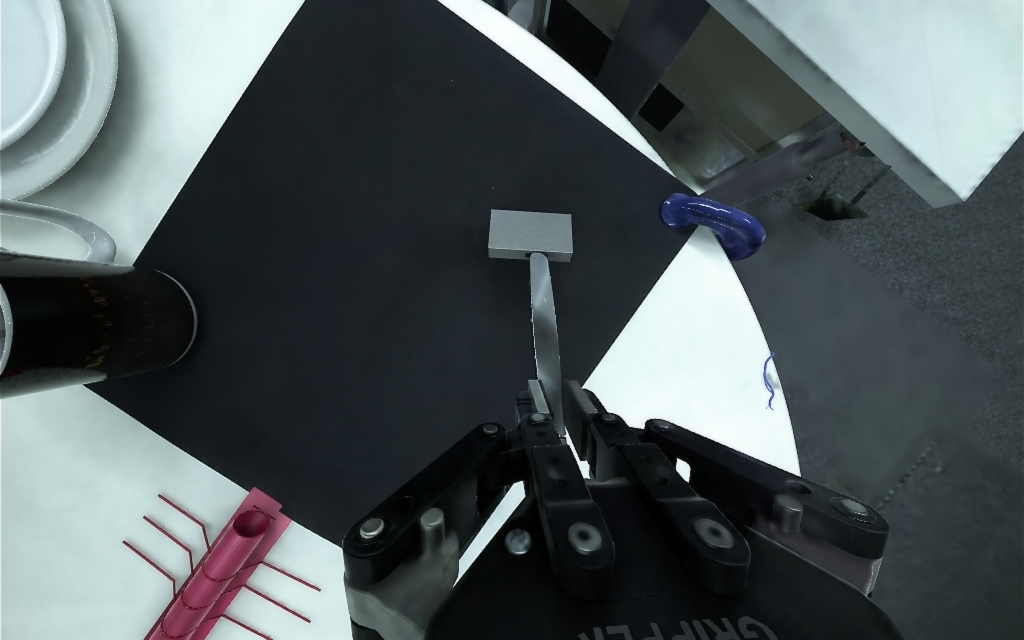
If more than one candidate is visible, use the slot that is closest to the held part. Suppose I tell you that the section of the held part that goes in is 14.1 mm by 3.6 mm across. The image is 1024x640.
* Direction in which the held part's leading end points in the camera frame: [-0.04, -0.90, 0.43]
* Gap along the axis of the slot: 2 mm
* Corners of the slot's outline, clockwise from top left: (525, 253), (548, 254), (547, 258), (525, 257)

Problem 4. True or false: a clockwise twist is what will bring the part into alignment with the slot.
False

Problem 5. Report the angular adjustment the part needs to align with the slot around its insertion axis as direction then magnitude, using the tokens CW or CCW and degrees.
CCW 14
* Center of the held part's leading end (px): (537, 254)

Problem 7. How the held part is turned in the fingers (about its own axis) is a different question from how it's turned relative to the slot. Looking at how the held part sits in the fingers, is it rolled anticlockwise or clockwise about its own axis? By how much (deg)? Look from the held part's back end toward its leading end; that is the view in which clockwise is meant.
14° clockwise

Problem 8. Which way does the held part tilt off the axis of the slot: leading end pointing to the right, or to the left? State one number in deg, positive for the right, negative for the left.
-5
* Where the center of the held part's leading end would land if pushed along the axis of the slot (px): (537, 251)

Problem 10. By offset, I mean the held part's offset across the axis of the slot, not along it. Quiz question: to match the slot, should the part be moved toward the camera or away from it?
Away from it

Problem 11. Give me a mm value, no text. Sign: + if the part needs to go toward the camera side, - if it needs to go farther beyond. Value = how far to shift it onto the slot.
-4
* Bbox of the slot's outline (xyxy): [525, 253, 548, 258]
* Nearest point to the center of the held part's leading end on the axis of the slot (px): (536, 258)
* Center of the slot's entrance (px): (536, 255)
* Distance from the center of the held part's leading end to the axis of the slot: 4 mm
